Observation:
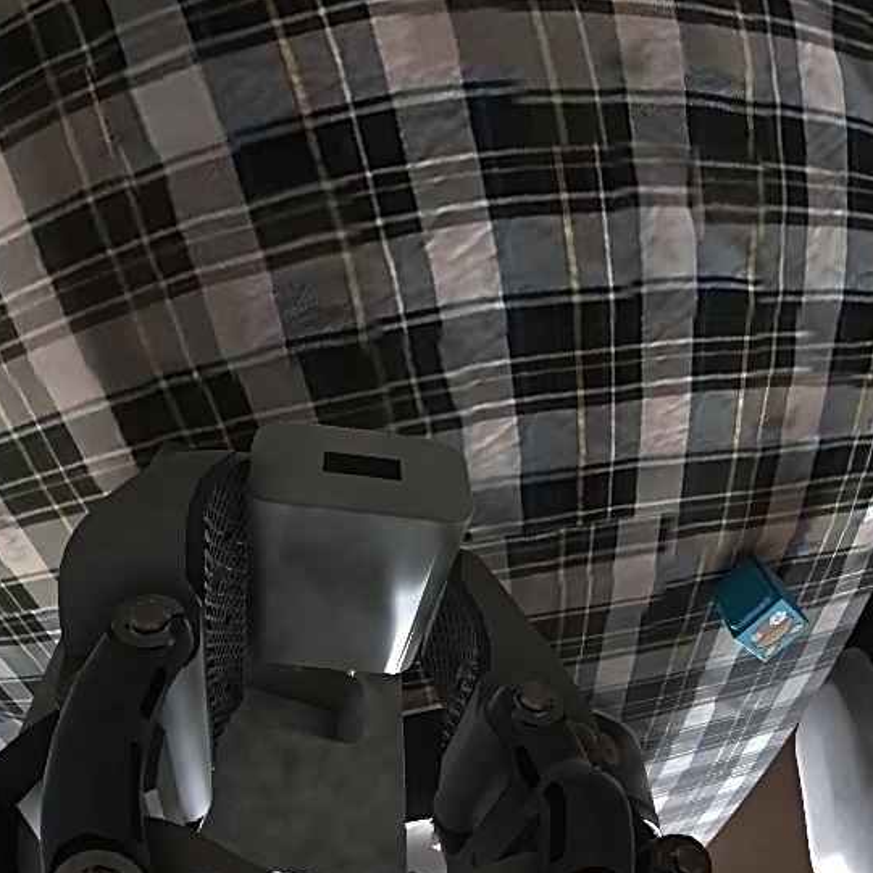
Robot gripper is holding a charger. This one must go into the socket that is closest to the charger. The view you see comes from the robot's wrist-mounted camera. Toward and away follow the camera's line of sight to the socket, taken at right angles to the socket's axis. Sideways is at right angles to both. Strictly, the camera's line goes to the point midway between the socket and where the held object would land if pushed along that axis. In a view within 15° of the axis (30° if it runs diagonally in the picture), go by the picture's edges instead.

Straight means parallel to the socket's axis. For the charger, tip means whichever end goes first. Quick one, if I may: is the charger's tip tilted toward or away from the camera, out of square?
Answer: Away

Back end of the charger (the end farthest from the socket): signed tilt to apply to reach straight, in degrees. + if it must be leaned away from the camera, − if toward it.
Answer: 14°

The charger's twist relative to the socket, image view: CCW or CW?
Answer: CCW

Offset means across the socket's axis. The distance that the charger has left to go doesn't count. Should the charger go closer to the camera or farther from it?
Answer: Closer

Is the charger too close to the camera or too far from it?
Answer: Too far

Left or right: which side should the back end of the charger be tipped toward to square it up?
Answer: Right

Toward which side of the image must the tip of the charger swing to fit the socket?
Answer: Left

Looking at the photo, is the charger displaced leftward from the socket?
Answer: No

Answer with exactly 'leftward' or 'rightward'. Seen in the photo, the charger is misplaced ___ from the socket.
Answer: rightward
